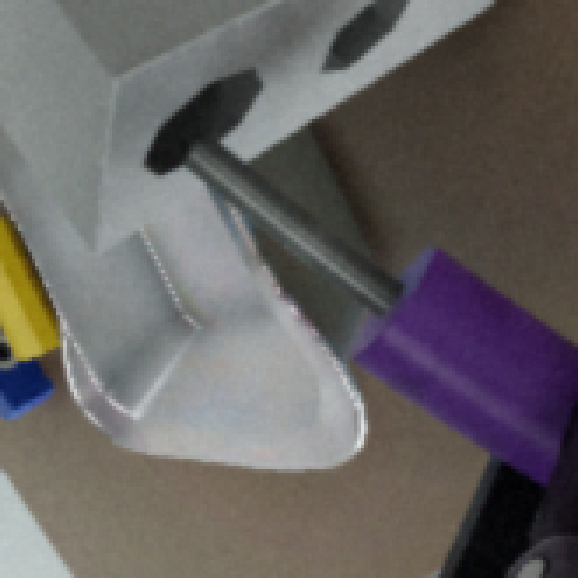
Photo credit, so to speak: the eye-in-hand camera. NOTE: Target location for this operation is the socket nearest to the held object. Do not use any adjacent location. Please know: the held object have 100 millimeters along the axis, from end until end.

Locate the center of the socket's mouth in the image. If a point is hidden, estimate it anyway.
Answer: (204, 123)
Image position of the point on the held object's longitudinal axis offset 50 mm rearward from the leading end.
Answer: (469, 355)
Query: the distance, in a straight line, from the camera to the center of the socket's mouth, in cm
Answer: 12.7 cm
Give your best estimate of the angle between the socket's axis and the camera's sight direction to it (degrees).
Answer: 70°
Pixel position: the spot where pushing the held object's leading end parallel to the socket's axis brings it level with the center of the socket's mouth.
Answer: (175, 126)
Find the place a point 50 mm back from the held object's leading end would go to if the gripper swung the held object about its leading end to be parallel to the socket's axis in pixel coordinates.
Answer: (435, 410)
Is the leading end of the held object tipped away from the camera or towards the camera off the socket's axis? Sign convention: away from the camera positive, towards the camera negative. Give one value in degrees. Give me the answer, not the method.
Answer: -11
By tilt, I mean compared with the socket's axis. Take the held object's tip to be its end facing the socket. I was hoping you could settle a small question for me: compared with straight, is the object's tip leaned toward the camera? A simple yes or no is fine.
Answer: Yes
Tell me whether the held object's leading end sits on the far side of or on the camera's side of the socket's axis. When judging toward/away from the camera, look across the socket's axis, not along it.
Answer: camera's side
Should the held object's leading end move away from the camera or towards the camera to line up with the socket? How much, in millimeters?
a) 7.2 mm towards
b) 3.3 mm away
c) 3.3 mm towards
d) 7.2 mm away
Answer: d
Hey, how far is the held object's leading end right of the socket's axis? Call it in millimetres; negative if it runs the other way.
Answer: -3.6
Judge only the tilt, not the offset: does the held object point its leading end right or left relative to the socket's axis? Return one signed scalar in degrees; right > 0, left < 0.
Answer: -10
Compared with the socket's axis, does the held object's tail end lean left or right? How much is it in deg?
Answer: right, 10°
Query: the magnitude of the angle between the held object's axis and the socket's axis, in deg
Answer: 15°
